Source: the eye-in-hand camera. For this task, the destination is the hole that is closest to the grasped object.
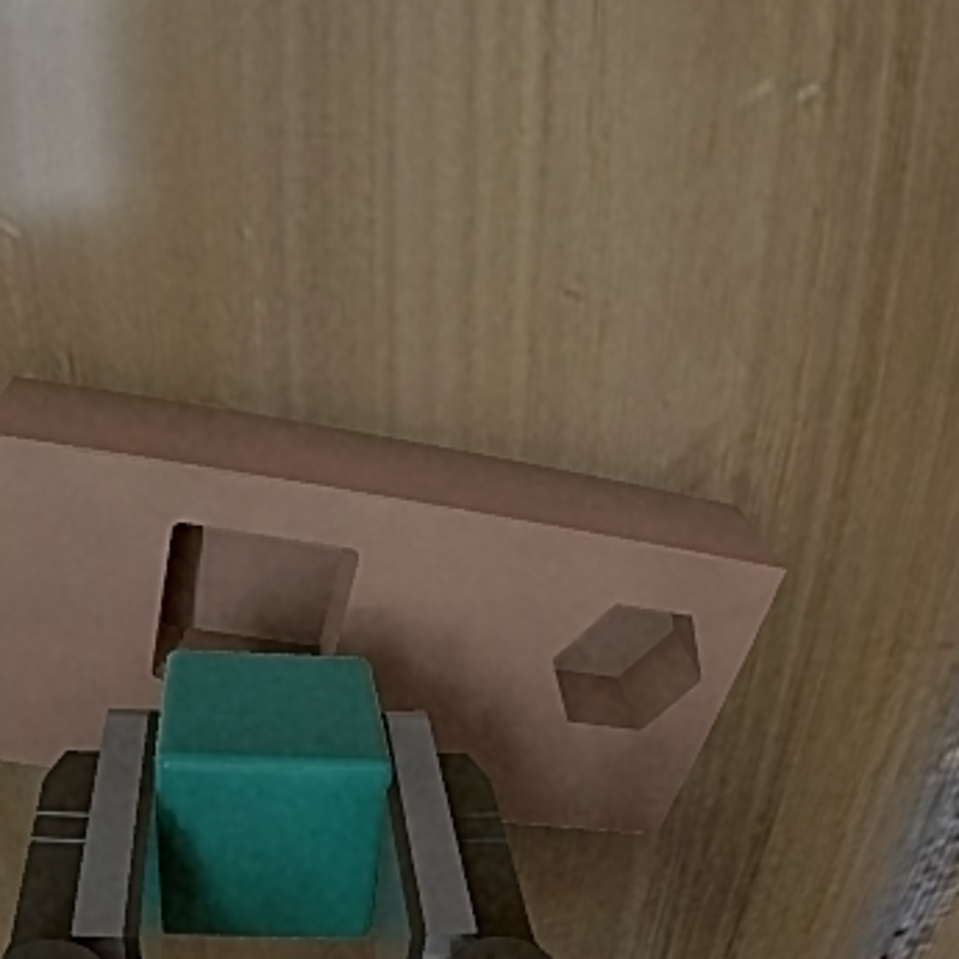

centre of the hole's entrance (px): (251, 616)
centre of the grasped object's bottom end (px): (264, 737)
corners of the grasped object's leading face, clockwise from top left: (167, 645), (370, 654), (351, 818), (166, 813)
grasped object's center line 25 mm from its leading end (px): (269, 855)
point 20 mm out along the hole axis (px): (249, 698)
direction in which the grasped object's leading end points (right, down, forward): [-0.13, -0.43, 0.89]
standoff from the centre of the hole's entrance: 22.7 mm
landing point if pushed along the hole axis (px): (264, 641)
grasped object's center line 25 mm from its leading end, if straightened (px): (265, 873)
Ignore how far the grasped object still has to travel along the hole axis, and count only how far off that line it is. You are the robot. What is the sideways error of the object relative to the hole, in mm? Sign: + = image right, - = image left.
+1.9 mm
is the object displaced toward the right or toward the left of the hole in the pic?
toward the right
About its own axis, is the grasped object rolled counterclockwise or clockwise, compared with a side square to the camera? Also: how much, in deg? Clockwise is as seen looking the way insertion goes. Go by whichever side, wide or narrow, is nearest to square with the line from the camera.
clockwise, 5 degrees
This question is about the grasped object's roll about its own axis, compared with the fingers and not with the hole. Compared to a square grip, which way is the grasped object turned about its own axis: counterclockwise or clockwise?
clockwise
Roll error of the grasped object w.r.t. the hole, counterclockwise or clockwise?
counterclockwise
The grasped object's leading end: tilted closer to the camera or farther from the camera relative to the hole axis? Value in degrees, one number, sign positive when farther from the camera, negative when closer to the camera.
7
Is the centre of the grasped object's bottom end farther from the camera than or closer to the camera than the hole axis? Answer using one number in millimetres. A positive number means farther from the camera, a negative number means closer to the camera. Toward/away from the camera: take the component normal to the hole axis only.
4.5
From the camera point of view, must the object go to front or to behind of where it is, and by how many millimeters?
To front, 4.5 mm
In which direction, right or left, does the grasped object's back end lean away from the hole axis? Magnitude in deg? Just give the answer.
right, 1 degree
